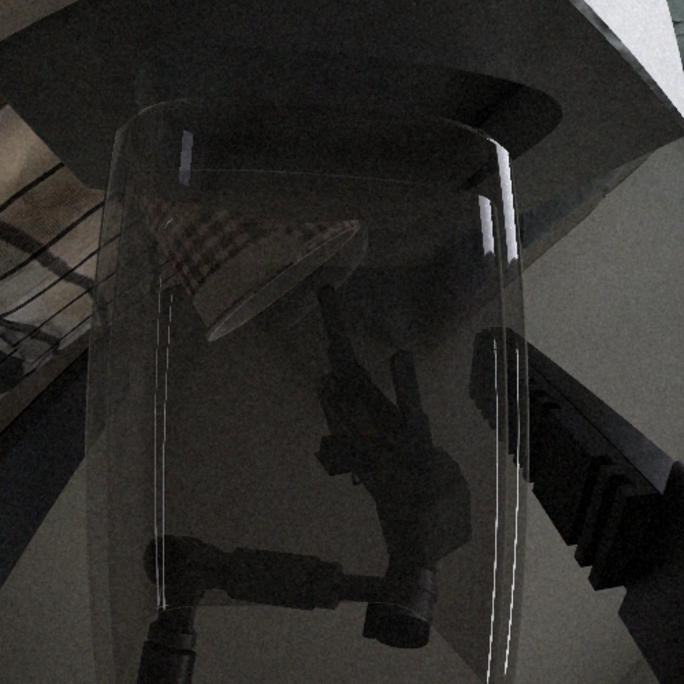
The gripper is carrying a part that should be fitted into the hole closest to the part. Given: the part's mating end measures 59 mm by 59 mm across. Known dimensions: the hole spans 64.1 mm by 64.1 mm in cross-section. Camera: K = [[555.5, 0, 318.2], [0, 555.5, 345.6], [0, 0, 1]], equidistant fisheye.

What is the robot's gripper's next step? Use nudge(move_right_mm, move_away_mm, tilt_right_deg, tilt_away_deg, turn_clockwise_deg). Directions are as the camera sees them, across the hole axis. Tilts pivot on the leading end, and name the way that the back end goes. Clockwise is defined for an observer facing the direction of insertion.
nudge(5.5, 0.0, -1, 4, -1)
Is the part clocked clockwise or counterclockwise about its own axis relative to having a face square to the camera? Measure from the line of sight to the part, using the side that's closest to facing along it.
Clockwise
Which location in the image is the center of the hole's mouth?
(335, 147)
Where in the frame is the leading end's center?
(302, 179)
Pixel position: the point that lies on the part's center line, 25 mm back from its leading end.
(299, 324)
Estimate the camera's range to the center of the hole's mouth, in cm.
9.8 cm
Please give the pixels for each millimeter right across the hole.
5.8
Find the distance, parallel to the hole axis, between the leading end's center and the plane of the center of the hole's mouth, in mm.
6 mm
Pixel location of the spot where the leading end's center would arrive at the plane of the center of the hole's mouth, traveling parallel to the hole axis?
(303, 146)
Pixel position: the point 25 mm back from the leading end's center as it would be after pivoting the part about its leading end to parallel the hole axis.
(297, 324)
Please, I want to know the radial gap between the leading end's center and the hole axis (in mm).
5
